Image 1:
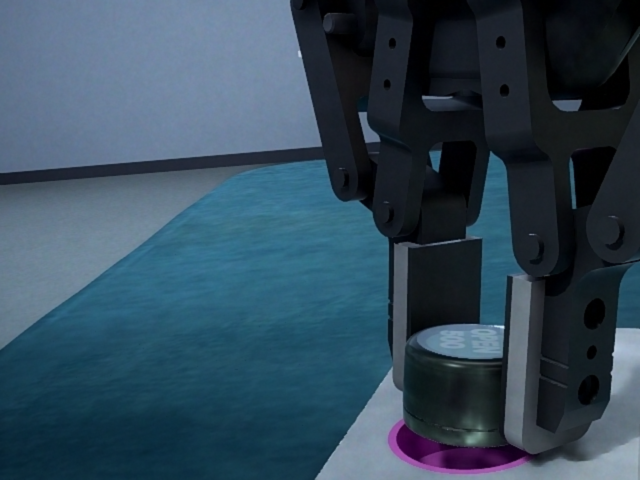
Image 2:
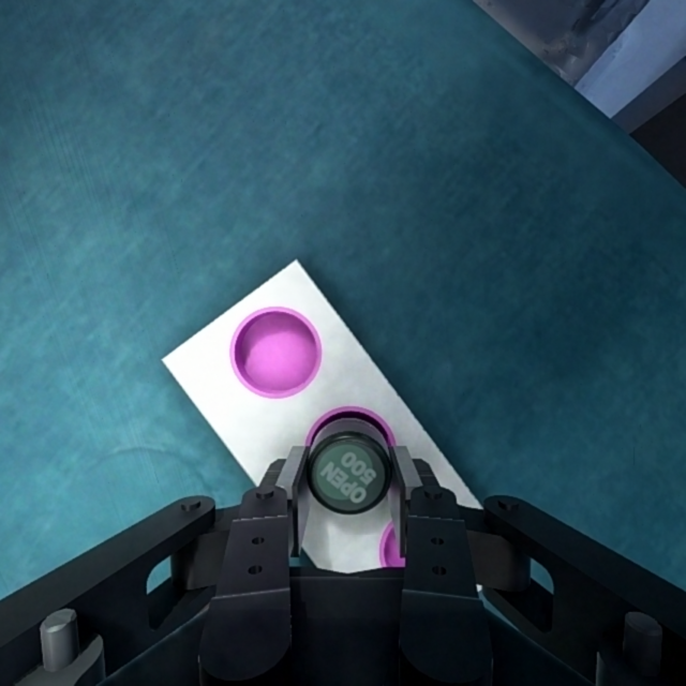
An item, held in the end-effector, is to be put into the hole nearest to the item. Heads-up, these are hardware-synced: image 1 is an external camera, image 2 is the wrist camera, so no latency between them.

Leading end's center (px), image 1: (468, 420)
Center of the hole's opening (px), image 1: (467, 435)
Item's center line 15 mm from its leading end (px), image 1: (470, 357)
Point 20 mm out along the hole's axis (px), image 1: (461, 352)
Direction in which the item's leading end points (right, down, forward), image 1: [0.00, 0.98, 0.21]
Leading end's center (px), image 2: (349, 455)
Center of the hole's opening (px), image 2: (350, 452)
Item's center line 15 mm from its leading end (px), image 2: (349, 471)
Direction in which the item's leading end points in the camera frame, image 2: [0.02, -0.09, 1.00]
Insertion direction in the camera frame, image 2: [-0.01, 0.01, 1.00]
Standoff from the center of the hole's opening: 3.7 mm
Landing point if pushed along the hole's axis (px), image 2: (349, 452)
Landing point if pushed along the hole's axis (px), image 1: (469, 435)
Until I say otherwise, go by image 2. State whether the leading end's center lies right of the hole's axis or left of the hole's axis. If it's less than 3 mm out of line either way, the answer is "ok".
ok
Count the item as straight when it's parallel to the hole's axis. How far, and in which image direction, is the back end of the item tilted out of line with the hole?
1.7° to the left
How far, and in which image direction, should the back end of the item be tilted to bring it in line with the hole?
1.7° to the right
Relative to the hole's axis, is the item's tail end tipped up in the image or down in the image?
Down
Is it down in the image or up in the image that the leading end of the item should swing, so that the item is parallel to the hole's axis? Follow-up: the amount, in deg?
Down, 5.5°
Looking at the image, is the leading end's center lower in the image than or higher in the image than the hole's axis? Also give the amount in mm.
Lower, 0.2 mm
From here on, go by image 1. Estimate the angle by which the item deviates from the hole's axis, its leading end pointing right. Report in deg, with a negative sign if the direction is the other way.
-5.3
